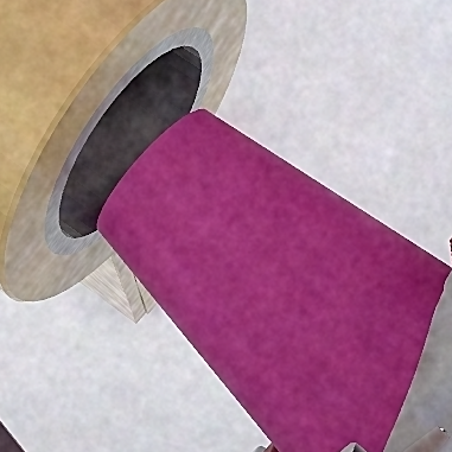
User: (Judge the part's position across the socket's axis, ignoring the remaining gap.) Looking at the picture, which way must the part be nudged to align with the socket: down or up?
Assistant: Up
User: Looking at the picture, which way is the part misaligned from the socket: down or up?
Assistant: Down
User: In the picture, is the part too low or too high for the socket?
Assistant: It's too low in the picture.
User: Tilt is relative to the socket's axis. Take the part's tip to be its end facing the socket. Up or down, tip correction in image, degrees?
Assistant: Down 6°
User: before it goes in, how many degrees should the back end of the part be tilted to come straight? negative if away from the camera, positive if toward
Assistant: +4°
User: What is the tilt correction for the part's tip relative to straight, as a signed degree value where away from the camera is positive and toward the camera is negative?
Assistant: +4°
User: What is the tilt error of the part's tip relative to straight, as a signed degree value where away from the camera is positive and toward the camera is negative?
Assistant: -4°
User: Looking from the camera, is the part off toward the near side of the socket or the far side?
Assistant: Near side
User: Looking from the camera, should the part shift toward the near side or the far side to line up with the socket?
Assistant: Far side
